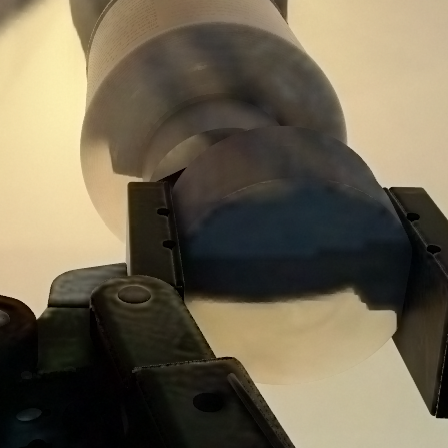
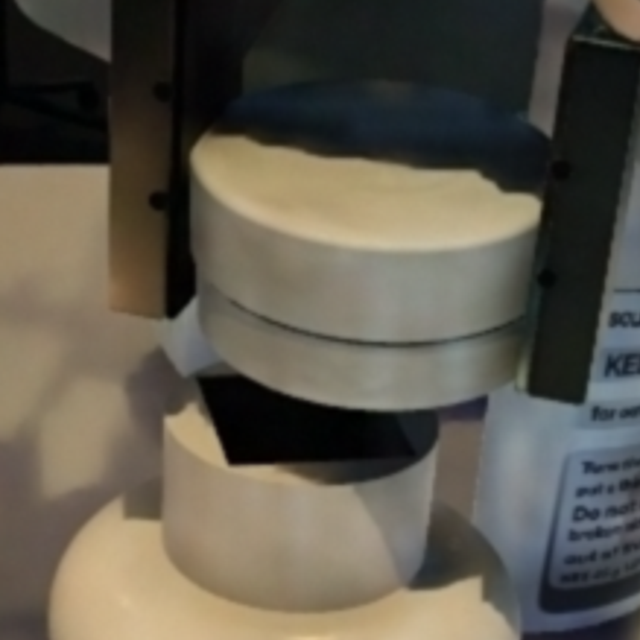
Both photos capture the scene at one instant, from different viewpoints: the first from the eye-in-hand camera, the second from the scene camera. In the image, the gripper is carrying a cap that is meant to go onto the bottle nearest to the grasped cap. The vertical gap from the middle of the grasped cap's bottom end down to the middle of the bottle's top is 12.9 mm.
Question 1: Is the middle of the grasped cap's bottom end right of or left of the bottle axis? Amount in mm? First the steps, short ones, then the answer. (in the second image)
Leading end at (373, 313), bottle at (303, 415)
Gap along the axis ≈ 12.9 mm
Pushed straight on, it lands at (363, 416)
Its miss has a component of 59.8 px right
Scale that way ≈ 8.82 px/mm
Offset = 59.8 / 8.82 = 6.8 mm
So: right, 6.8 mm
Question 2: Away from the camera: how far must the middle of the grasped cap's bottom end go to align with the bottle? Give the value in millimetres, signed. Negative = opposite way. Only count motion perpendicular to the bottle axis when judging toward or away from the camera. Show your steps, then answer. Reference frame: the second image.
The second image: leading end at (373, 313), bottle at (303, 415)
The first image: leading end at (273, 224), bottle at (227, 205)
Let g be the gap along the axis, d the offset away from the second image's camera, and s the offset to the right in the second image
s ≈ 6.8 mm
In the second image it looks 11.8 mm out along the axis: 0.88 g + 0.47 d - 0.01 s = 11.8
In the first image it looks 5.1 mm out along the axis: 0.44 g - 0.9 d + 0.07 s = 5.1
Solving: g = 12.9 mm, d = 1.2 mm
So: -1.2
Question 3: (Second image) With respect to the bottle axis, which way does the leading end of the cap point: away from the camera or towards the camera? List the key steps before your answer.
If it were straight, the cap would be seen about 65° from end-on
It's seen about 60° from end-on
Its tail end leans 65 - 60 = 5° towards the camera, so its leading end points away from the camera
So: away
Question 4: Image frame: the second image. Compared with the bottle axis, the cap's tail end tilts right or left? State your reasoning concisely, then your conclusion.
Leading end at (373, 313)
10 mm back along its center line: (378, 232)
If it were straight, that would be at (381, 228)
The difference has a component of 2.8 px left
At about 9.39 px/mm, that's 2.8 / 9.39 = 0.3 mm
Its tail end leans asin(0.3 / 10) = 2° that way, so its leading end points right
So: left
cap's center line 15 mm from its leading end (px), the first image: (286, 274)
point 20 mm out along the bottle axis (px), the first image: (241, 256)
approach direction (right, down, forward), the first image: [0.00, -0.35, 0.94]
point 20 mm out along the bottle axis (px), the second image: (315, 250)
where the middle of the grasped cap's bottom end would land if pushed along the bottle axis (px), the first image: (262, 193)
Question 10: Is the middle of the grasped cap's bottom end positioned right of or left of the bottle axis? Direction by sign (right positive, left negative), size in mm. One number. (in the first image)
6.9
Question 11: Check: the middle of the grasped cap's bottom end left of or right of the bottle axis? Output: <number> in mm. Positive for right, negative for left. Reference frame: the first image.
6.9
